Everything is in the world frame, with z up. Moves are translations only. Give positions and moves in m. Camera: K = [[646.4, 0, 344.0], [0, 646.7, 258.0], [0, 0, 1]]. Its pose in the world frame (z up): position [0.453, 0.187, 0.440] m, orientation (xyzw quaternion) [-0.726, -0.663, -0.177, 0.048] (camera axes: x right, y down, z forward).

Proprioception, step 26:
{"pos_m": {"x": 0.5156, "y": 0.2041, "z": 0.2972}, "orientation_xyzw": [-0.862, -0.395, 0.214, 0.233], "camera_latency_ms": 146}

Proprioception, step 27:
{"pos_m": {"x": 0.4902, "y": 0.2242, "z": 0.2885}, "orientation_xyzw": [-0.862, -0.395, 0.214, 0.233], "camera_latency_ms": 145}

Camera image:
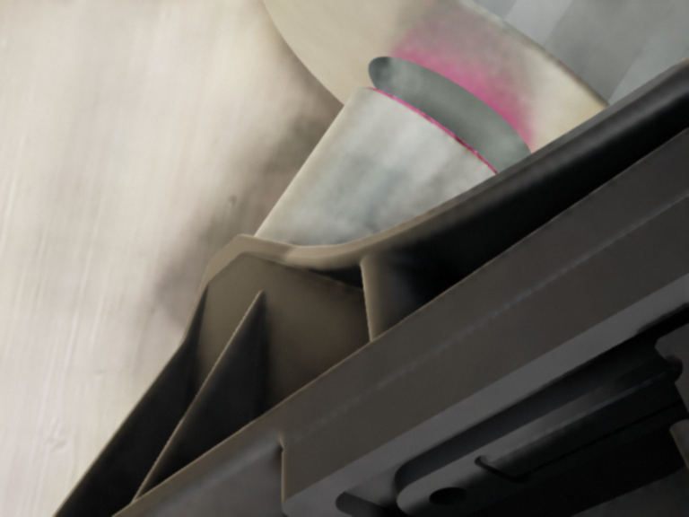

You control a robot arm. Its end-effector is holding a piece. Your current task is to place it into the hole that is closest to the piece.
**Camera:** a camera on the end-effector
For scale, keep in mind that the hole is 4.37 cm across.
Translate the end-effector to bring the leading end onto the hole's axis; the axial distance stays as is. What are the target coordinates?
{"x": 0.4894, "y": 0.2232, "z": 0.2920}
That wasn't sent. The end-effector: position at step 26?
{"x": 0.5156, "y": 0.2041, "z": 0.2972}
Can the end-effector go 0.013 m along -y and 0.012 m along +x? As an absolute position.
{"x": 0.5022, "y": 0.2112, "z": 0.2885}
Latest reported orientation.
[-0.862, -0.395, 0.214, 0.233]
